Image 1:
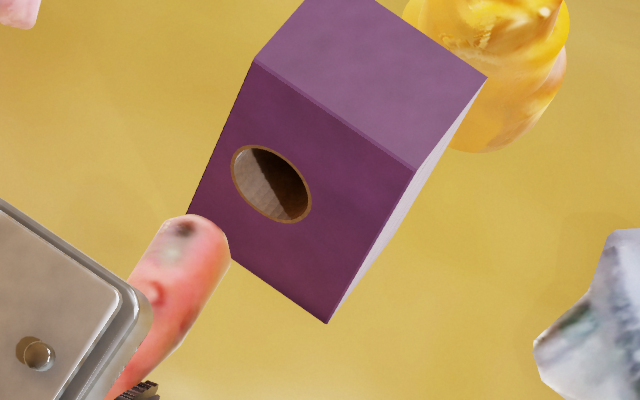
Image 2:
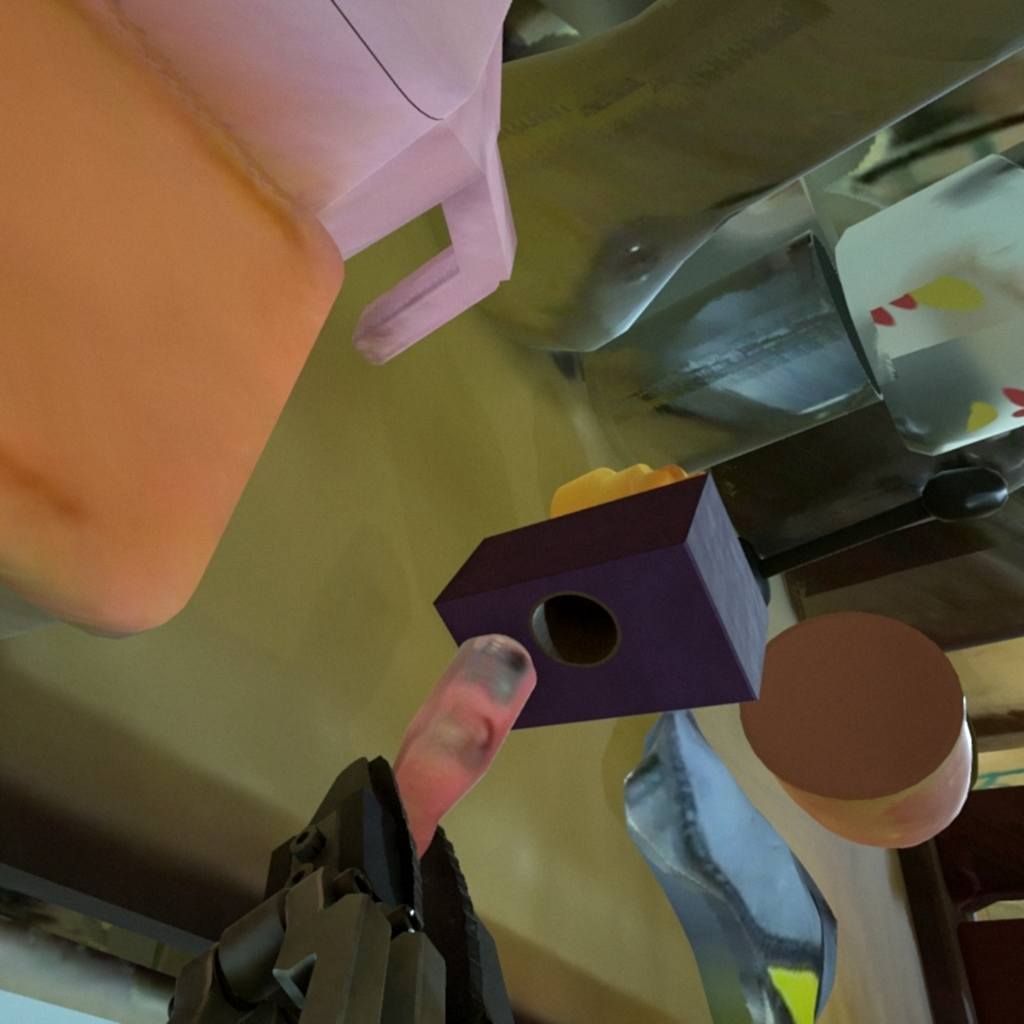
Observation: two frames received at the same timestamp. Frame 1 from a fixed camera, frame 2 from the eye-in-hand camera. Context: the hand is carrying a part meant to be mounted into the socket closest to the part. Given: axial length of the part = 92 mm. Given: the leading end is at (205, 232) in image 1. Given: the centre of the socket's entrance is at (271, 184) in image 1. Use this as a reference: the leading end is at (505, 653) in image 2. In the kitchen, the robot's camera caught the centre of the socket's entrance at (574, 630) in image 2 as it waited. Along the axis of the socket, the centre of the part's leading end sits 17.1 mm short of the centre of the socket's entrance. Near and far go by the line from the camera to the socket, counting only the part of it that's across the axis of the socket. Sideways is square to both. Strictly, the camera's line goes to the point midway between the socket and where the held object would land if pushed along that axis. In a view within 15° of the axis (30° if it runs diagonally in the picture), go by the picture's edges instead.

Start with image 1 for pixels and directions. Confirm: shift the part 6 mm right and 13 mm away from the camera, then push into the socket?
Not yet. That move goes the wrong way. Tilt the part's rear end 6 deg left and 7 deg toward the camera, pivoting on its leading end. Move the part 6 mm right and 13 mm toward the camera. Then slide it straight in.
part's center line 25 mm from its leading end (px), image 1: (159, 301)
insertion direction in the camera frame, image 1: [0.50, -0.63, 0.59]
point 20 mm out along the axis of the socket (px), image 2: (552, 676)
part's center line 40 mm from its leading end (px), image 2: (430, 775)
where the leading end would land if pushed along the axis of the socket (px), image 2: (527, 617)
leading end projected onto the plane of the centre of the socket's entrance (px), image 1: (237, 193)
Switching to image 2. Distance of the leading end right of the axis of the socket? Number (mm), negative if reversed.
-14
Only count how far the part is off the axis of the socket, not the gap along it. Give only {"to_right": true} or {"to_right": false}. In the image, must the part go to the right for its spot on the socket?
{"to_right": true}
